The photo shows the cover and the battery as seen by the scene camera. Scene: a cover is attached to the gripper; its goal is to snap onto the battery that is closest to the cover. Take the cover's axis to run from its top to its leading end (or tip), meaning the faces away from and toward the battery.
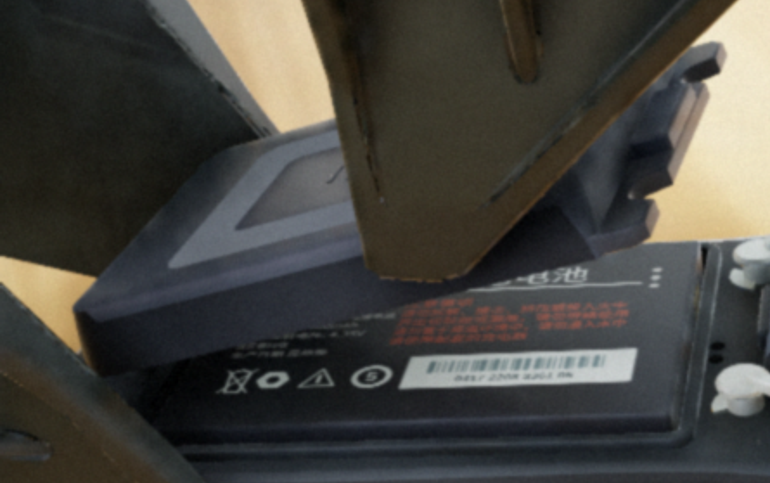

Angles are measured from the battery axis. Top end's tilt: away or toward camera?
away
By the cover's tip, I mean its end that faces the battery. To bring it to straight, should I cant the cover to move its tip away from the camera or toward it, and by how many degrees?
Tip away from the camera, 5.2°
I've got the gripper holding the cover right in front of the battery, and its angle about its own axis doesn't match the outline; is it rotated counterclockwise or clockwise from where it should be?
It's rotated 5.9° clockwise from where it should be.
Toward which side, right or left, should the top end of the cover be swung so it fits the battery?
right
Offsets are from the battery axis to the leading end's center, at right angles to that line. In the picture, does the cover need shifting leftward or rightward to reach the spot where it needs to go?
It needs shifting rightward.
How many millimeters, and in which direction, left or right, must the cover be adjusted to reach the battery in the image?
2 mm, right
